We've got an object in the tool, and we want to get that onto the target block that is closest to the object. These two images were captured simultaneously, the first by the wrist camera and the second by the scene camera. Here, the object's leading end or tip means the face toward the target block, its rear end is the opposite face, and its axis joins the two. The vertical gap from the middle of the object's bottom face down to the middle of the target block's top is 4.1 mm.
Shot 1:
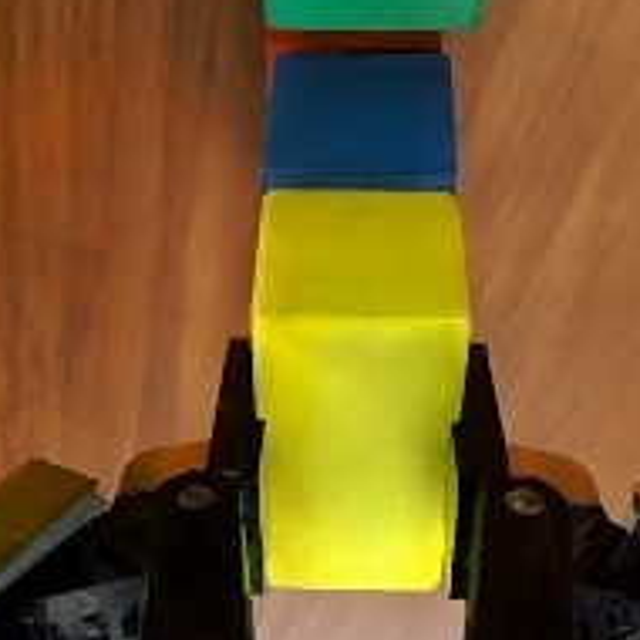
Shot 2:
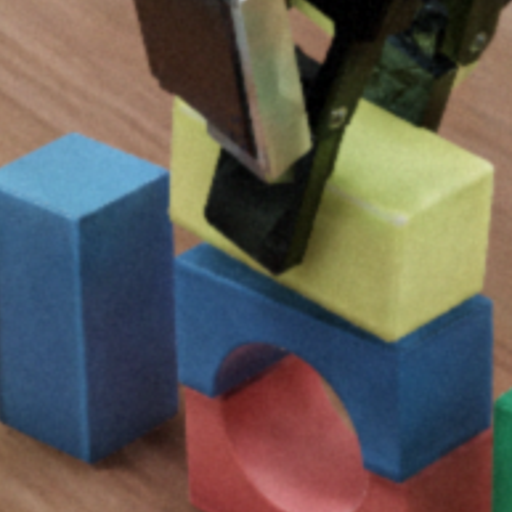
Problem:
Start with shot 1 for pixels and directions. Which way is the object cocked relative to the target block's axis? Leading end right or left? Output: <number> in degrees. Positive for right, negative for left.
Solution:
0
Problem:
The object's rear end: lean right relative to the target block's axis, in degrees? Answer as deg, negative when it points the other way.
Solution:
0
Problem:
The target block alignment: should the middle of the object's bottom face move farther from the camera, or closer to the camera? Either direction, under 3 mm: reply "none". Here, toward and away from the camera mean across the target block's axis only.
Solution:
none
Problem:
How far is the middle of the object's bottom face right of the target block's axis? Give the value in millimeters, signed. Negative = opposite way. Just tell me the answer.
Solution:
+0.1
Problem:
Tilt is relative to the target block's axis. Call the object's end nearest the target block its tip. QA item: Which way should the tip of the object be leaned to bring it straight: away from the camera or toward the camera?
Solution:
The tip should be leaned 6° toward the camera.
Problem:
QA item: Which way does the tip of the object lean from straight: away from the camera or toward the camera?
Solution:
The tip leans 6° away from the camera.
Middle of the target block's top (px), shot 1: (356, 310)
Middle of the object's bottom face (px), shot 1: (356, 335)
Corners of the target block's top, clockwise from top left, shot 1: (257, 168), (460, 171), (433, 421), (274, 418)
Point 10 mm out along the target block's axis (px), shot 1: (355, 356)
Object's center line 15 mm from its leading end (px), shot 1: (355, 401)
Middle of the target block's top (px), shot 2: (331, 277)
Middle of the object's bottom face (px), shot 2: (324, 256)
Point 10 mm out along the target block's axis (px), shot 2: (331, 232)
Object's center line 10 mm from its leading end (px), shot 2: (327, 213)
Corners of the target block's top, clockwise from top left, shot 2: (169, 256), (268, 203), (497, 298), (398, 356)
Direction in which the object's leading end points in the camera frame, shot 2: [-0.06, 0.81, 0.59]
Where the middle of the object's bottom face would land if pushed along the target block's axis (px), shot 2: (324, 274)
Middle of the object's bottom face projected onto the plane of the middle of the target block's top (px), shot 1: (356, 317)
